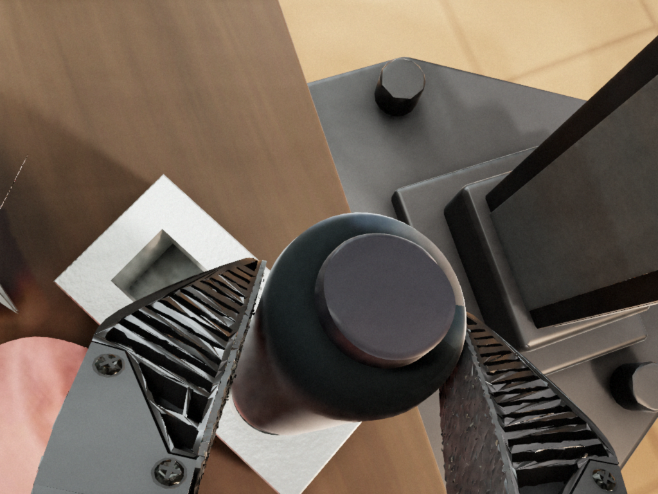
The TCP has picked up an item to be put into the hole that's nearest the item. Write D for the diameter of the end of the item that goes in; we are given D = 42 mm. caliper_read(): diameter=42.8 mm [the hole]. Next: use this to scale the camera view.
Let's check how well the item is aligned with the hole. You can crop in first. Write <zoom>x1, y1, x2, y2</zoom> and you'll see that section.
<zoom>130, 134, 490, 494</zoom>
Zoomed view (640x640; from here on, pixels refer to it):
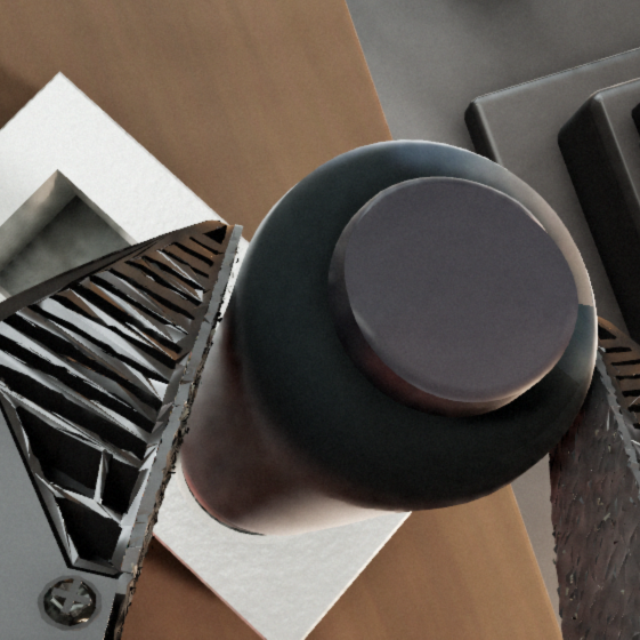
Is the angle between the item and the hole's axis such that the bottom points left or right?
Left
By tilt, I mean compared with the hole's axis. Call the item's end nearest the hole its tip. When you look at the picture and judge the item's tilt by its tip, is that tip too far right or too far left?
The tip is too far left.
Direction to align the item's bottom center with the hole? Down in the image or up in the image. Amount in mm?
0.2 mm down
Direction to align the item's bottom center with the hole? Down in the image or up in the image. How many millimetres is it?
0.2 mm down
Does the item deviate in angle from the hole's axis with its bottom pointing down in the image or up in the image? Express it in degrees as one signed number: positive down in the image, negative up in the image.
8
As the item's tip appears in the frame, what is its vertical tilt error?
Tip tilted down
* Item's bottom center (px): (263, 446)
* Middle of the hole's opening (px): (264, 447)
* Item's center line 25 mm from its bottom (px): (285, 428)
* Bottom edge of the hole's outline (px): (263, 543)
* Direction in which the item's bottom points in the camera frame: [-0.25, 0.34, 0.91]
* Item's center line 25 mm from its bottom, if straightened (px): (263, 445)
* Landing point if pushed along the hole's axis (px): (263, 446)
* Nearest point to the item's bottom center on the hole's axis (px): (264, 447)
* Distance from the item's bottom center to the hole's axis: 0.3 mm
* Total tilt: 13 degrees
